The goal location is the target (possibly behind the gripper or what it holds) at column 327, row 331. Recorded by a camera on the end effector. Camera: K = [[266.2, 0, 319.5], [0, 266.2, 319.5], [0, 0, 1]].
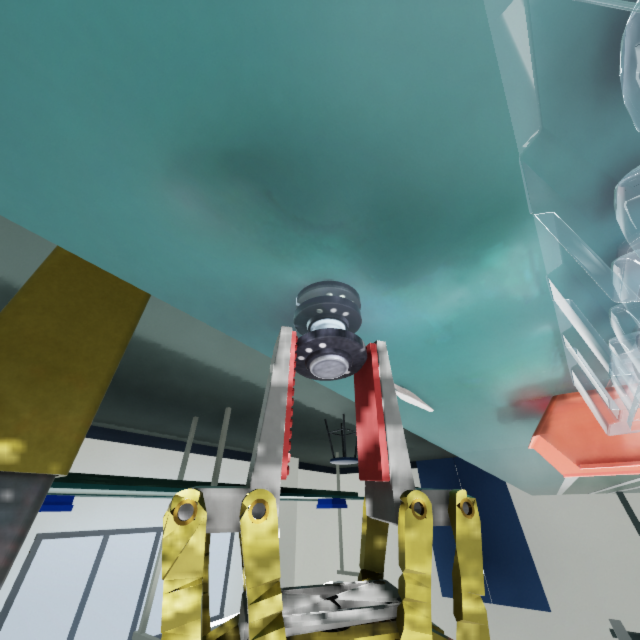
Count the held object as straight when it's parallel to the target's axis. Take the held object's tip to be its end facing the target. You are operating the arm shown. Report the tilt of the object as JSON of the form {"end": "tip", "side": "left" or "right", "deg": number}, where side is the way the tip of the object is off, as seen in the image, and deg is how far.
{"end": "tip", "side": "left", "deg": 2}

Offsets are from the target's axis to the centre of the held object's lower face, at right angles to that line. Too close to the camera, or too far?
Too close.

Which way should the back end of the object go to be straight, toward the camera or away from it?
Away from the camera, by 8°.
